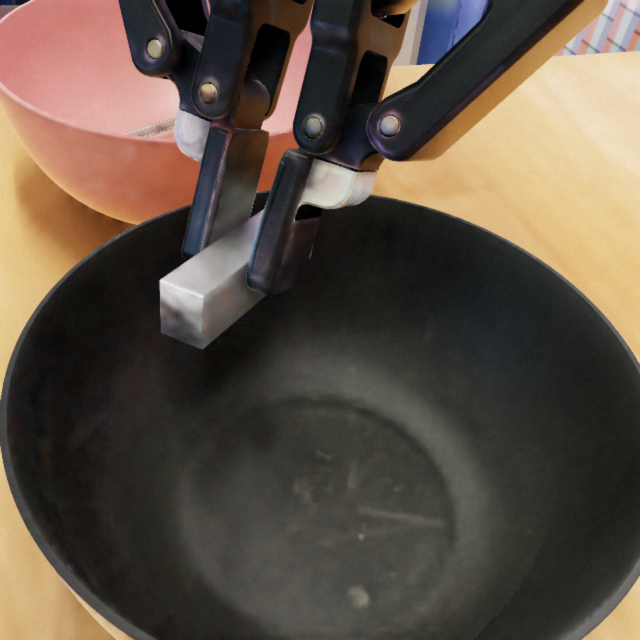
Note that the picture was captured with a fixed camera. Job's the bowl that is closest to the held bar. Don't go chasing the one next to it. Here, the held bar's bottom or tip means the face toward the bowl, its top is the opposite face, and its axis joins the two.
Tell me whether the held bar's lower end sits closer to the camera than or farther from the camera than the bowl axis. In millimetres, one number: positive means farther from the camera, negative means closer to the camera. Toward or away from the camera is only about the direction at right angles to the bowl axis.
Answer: 22.0
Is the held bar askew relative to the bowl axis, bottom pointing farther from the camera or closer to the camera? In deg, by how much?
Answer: closer, 8°
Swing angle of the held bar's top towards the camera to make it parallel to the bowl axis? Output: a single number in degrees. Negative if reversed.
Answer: 8
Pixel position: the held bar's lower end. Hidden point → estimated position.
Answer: [242, 292]
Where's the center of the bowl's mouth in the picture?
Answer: [341, 367]
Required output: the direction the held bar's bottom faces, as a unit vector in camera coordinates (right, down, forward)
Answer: [-0.10, 0.81, 0.57]
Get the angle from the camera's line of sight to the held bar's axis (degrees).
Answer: 57°
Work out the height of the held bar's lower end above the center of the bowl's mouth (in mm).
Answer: 3.9 mm
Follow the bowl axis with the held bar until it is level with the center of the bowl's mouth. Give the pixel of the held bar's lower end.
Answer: [242, 302]
